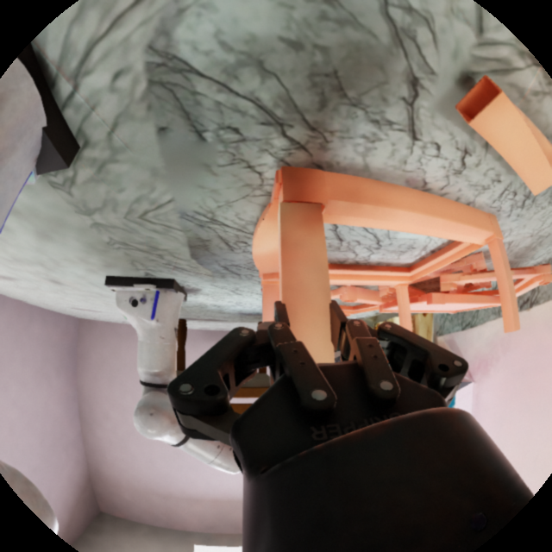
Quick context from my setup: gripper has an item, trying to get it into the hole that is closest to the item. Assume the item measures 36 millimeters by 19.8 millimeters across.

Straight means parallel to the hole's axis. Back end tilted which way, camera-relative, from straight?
Toward the camera.
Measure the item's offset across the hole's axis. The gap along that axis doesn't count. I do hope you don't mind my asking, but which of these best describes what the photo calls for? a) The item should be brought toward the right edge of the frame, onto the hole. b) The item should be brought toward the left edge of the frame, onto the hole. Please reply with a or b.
a
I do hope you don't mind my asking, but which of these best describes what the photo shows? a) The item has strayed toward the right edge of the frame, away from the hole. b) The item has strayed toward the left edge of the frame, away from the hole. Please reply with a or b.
b
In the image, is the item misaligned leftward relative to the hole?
Yes
